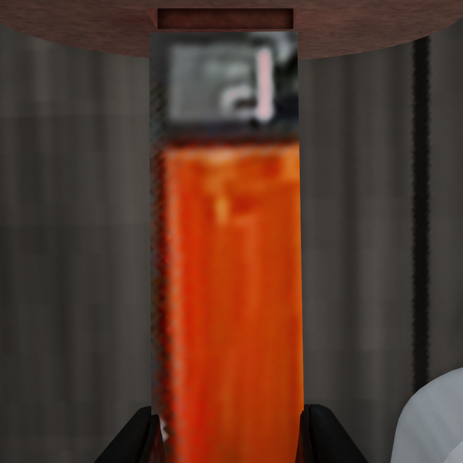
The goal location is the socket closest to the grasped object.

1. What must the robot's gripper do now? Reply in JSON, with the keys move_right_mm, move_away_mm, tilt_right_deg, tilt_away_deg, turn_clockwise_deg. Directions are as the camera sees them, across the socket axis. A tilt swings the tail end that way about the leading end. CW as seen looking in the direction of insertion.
{"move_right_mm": -0.1, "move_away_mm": 0.1, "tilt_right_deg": -1, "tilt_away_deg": 7, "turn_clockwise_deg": -2}
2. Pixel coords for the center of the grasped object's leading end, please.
x=223, y=45
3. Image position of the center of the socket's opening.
x=223, y=19
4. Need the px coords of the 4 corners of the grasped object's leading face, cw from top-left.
x=149, y=32, x=297, y=31, x=289, y=56, x=158, y=57
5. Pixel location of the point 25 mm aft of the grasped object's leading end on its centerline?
x=225, y=203
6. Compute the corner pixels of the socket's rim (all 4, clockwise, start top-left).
x=143, y=8, x=298, y=8, x=293, y=29, x=157, y=28
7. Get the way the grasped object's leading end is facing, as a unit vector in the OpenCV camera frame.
[-0.01, -1.00, 0.05]
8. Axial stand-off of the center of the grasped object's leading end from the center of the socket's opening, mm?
4.1 mm
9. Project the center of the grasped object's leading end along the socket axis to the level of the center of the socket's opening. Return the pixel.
x=223, y=19
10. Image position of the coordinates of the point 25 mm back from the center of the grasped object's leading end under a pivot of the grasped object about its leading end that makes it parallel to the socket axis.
x=222, y=203
